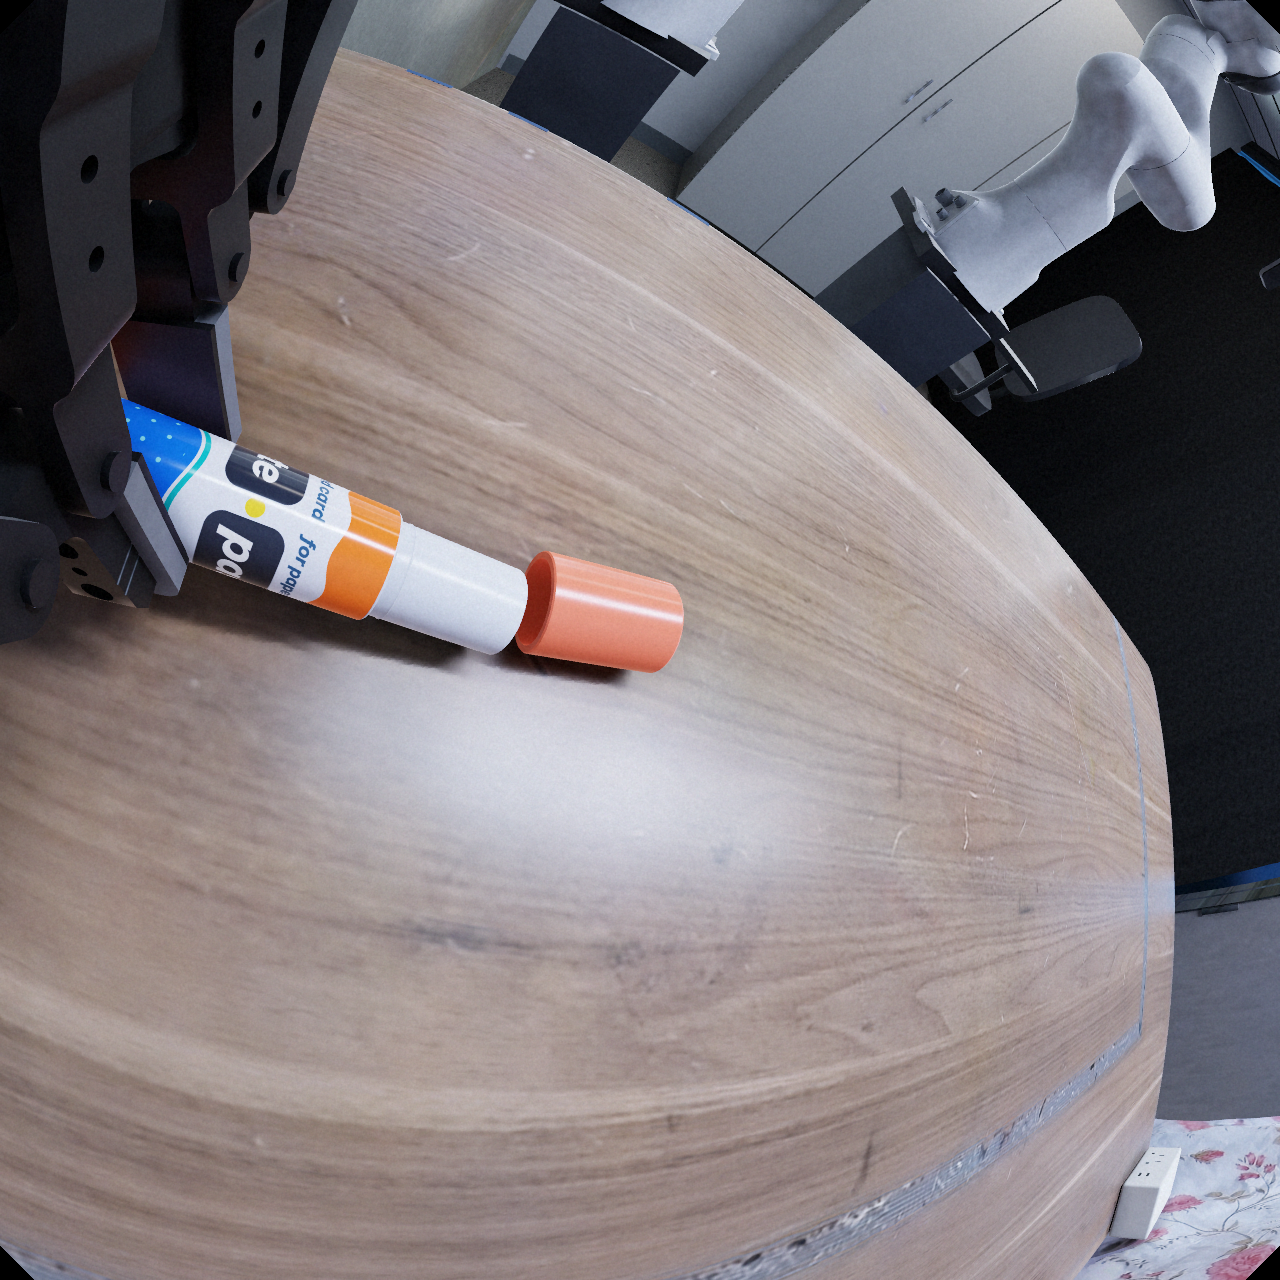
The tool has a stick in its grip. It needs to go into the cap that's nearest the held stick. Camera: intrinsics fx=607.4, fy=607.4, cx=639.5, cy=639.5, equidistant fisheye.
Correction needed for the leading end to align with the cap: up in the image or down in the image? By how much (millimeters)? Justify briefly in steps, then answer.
Leading end at x=502, y=611, cap at x=532, y=601
Gap along the axis ≈ 7.9 mm
Pushed straight in, it lands at x=534, y=617
Its miss has a component of 15.7 px down in the image
Scale that way ≈ 4.24 px/mm
Offset = 15.7 / 4.24 = 3.7 mm
Answer: up, 3.7 mm
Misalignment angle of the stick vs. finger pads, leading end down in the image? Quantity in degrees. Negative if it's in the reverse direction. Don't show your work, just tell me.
0
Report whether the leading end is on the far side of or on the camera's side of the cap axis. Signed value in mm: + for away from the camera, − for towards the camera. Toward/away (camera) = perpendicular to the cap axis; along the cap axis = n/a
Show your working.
Leading end at x=502, y=611, cap at x=532, y=601
Gap along the axis ≈ 7.9 mm
Pushed straight in, it lands at x=534, y=617
Its miss has a component of 4.6 px towards the camera
Scale that way ≈ 1.46 px/mm
Offset = 4.6 / 1.46 = 3.2 mm
Answer: -3.2
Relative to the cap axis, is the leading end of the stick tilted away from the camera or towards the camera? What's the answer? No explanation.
away
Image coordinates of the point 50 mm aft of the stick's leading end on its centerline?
x=296, y=534
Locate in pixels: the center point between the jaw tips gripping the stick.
x=158, y=485
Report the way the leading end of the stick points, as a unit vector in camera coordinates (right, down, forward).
[0.72, 0.28, 0.64]
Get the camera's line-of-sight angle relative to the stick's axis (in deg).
63°
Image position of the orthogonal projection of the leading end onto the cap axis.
x=502, y=595
